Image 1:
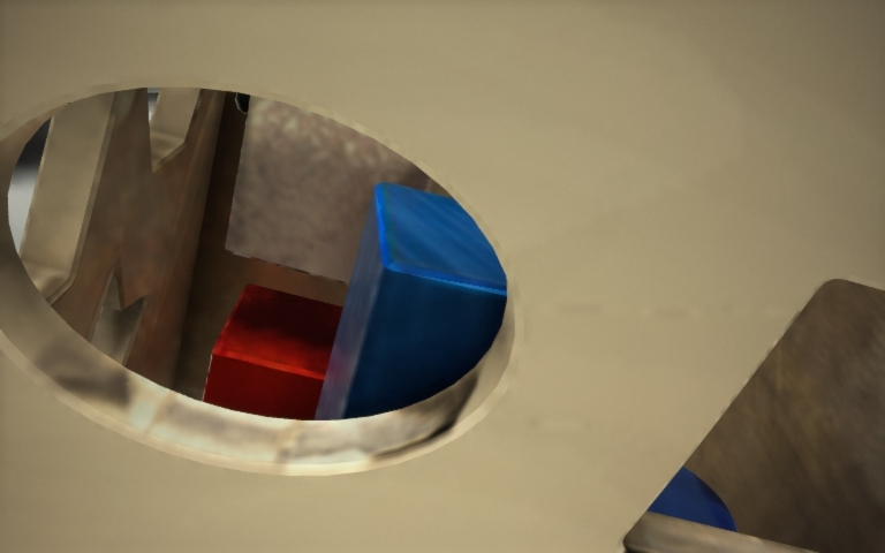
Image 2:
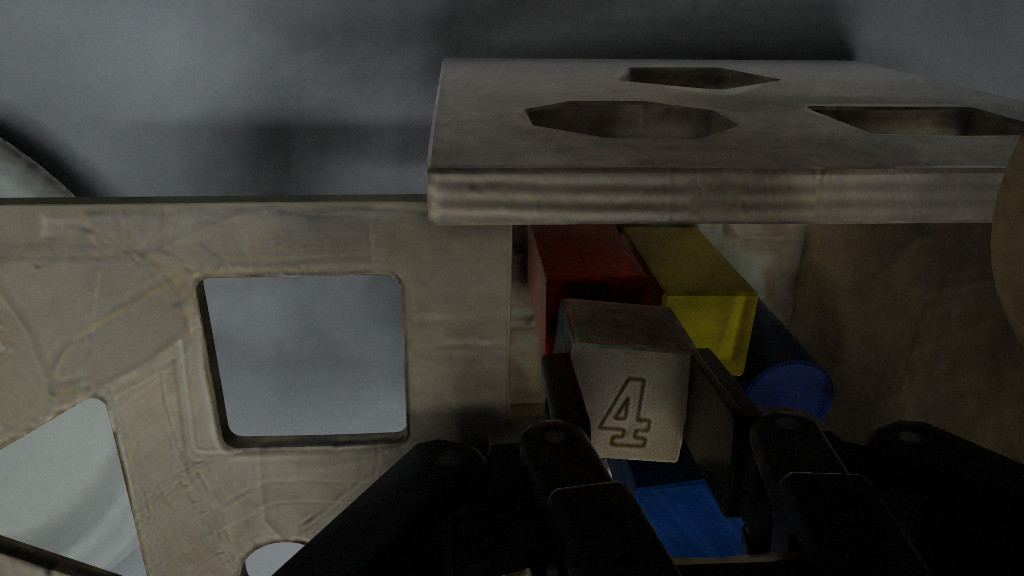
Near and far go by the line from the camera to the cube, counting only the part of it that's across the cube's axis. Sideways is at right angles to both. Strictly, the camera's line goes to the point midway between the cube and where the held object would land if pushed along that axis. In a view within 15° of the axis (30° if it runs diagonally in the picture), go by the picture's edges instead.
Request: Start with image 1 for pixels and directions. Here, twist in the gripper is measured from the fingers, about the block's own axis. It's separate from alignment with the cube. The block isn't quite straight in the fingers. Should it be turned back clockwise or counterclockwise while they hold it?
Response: It should be turned back counterclockwise, 8 degrees.
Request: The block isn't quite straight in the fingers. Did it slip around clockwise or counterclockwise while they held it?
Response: It slipped around clockwise, 8 degrees.
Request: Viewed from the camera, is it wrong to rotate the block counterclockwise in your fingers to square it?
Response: No
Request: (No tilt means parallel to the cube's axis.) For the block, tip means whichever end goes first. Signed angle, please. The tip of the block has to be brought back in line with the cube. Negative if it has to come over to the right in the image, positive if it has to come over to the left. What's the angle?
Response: 2°
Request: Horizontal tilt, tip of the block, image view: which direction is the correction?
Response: Left
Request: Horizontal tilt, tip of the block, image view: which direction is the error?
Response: Right
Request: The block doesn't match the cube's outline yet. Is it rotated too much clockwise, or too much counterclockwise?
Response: It's rotated too much clockwise.
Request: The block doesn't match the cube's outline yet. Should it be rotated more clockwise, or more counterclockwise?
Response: It should be rotated more counterclockwise.
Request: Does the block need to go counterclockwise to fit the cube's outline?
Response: Yes
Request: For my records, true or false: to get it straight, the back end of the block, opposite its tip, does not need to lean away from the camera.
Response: True
